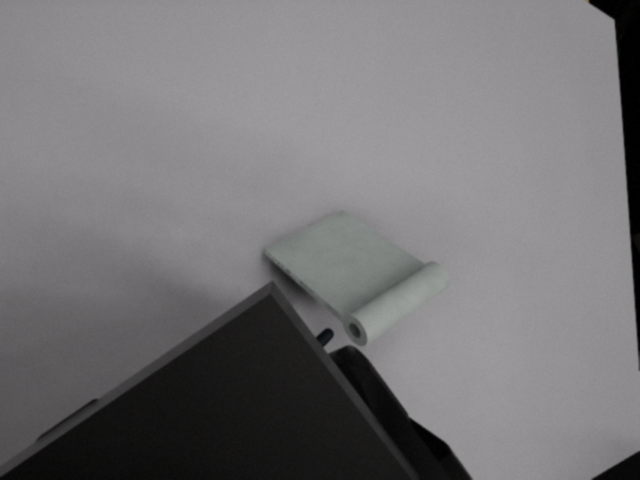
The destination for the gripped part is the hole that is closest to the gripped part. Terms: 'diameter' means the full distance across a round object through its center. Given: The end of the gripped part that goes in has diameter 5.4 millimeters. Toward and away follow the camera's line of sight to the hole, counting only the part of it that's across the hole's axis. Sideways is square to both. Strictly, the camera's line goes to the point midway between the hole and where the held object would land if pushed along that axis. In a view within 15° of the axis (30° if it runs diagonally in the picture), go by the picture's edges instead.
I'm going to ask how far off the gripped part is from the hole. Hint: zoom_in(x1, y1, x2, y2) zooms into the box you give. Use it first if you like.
zoom_in(310, 280, 410, 380)
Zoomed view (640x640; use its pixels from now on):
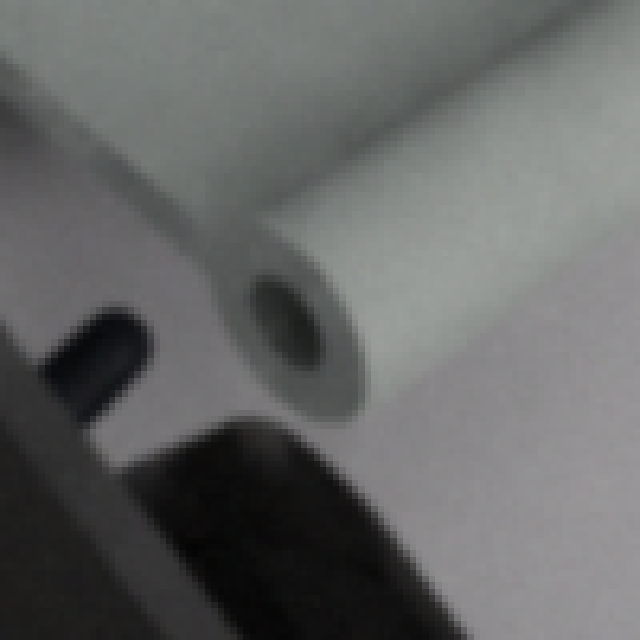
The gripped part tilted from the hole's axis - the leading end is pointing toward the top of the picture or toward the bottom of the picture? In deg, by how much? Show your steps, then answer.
Leading end at (140, 321)
10 mm back along its center line: (9, 448)
If it were straight, that would be at (1, 411)
The difference has a component of 34.8 px toward the bottom of the picture
At about 18.83 px/mm, that's 34.8 / 18.83 = 1.8 mm
Its tail end leans asin(1.8 / 10) = 10° that way, so its leading end points toward the top of the picture
Final answer: 10° up
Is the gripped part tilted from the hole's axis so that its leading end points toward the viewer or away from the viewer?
toward
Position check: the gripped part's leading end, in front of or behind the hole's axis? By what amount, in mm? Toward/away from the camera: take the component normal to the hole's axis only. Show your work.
Leading end at (140, 321), hole at (286, 323)
Gap along the axis ≈ 10.3 mm
Pushed straight in, it lands at (276, 234)
Its miss has a component of 39.6 px toward the viewer
Scale that way ≈ 8.87 px/mm
Offset = 39.6 / 8.87 = 4.5 mm
Final answer: 4.5 mm in front
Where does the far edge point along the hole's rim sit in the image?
(264, 337)
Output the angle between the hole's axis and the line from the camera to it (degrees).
60
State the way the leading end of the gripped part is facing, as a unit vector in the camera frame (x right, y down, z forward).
[0.72, -0.64, 0.27]
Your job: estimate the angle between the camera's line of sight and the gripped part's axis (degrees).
80
